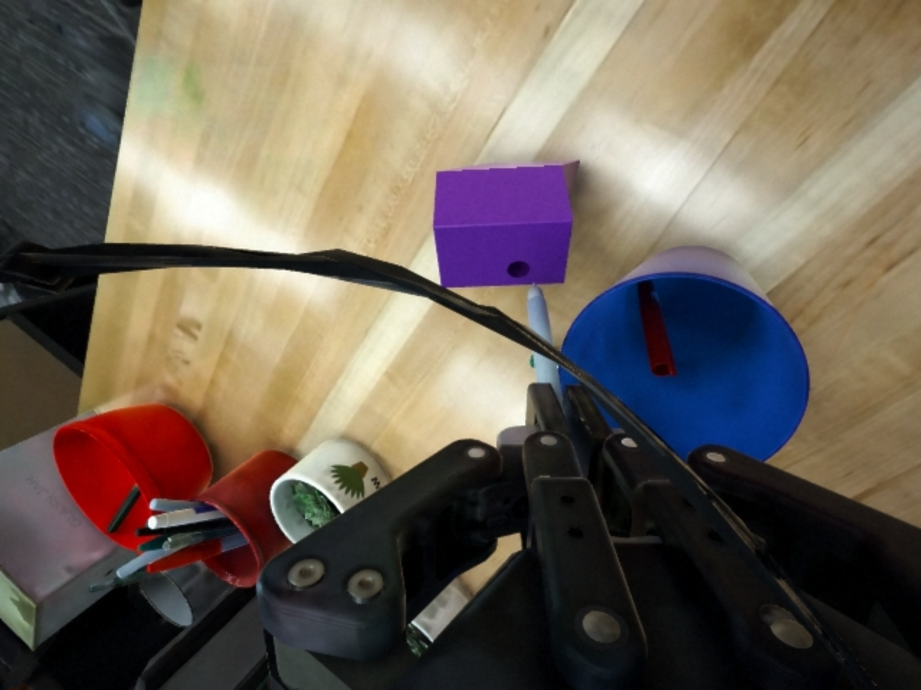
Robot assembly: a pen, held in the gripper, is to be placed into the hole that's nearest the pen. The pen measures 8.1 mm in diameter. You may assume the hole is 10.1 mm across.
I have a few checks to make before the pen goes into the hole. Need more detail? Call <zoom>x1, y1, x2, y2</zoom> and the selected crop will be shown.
<zoom>460, 230, 610, 380</zoom>
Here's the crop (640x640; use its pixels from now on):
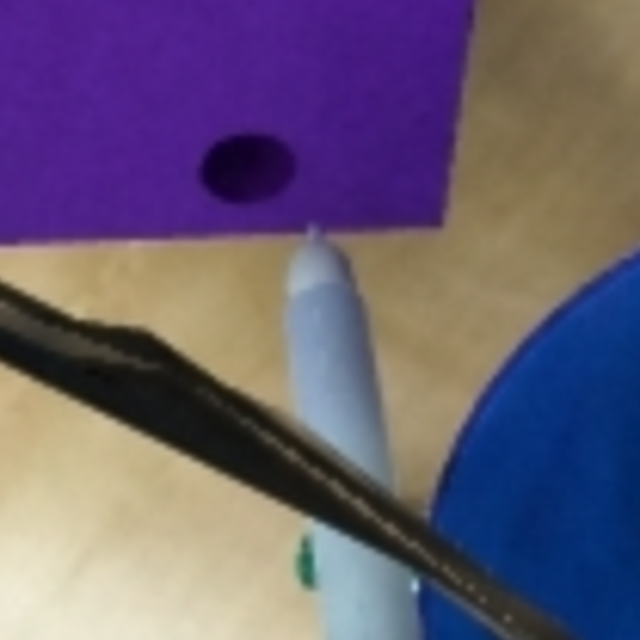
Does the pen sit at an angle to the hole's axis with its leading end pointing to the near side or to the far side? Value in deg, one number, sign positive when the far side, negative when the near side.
7
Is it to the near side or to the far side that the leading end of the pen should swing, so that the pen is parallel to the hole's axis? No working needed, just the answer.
near side
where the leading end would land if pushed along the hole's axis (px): [307, 178]
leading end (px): [313, 226]
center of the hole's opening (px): [247, 169]
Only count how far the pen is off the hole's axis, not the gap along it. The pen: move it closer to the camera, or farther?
Closer
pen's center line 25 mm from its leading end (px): [337, 390]
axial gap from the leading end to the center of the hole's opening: 7.0 mm
